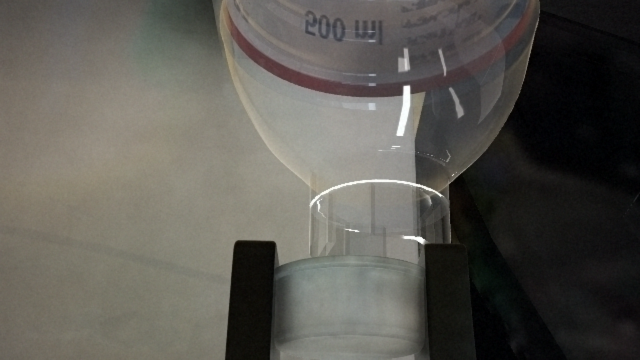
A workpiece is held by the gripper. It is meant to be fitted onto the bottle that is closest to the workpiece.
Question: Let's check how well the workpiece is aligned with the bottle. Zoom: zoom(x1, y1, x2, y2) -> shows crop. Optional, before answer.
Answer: zoom(220, 50, 530, 360)
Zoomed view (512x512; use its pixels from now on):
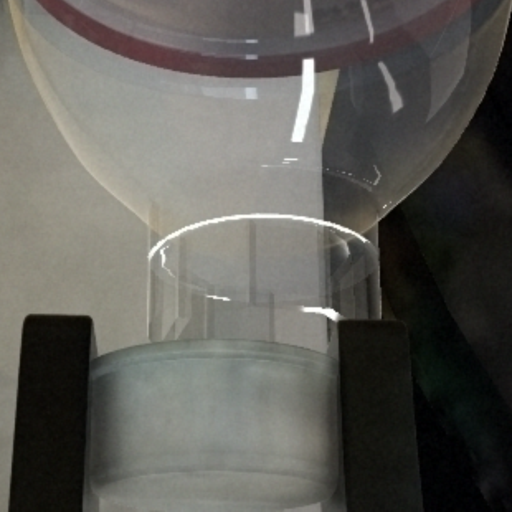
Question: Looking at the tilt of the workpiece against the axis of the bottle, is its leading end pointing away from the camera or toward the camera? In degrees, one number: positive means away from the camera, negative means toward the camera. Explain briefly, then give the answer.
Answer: If it were straight, the workpiece would be seen about 73° from end-on
It's seen about 74° from end-on
Its rear end leans 74 - 73 = 1° away from the camera, so its leading end points toward the camera
Answer: -1
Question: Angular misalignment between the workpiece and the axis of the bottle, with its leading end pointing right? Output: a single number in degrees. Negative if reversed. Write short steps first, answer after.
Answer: Leading end at (213, 378)
10 mm back along its center line: (214, 471)
If it were straight, that would be at (213, 470)
The difference has a component of 1.1 px right
At about 9.58 px/mm, that's 1.1 / 9.58 = 0.1 mm
Its rear end leans asin(0.1 / 10) = 1° that way, so its leading end points left
Answer: -1
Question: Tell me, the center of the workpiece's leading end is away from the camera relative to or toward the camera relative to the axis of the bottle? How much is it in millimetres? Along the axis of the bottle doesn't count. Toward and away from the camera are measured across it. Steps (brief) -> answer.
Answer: Leading end at (213, 378), bottle at (263, 337)
Gap along the axis ≈ 4.1 mm
Pushed straight on, it lands at (214, 342)
Its miss has a component of 5.1 px away from the camera
Scale that way ≈ 2.94 px/mm
Offset = 5.1 / 2.94 = 1.7 mm
Answer: away, 1.7 mm
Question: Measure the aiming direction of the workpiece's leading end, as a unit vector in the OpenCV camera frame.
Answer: [0.01, -0.92, 0.40]
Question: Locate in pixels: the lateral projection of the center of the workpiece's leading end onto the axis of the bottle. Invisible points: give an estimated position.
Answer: (264, 373)
